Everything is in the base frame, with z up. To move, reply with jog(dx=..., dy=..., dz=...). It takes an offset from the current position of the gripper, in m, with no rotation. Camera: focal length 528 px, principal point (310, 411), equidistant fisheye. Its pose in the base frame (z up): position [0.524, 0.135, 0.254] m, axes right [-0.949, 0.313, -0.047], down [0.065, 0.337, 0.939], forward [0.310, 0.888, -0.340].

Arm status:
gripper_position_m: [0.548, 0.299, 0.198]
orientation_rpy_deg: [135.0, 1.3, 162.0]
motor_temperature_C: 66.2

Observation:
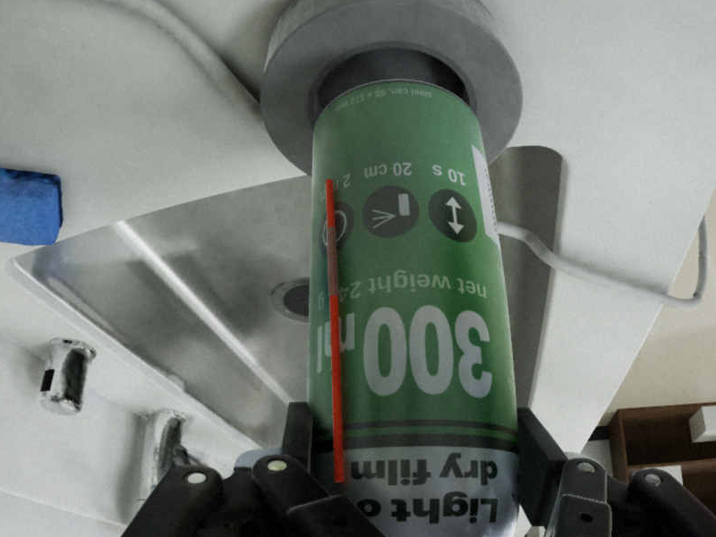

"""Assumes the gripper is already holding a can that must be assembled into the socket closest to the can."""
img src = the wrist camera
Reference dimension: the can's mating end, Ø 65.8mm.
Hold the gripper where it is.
jog(dx=0.000, dy=0.000, dz=0.000)

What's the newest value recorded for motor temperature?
66.2 C

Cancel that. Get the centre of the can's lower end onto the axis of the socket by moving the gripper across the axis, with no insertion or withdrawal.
jog(dx=0.001, dy=0.005, dz=0.000)
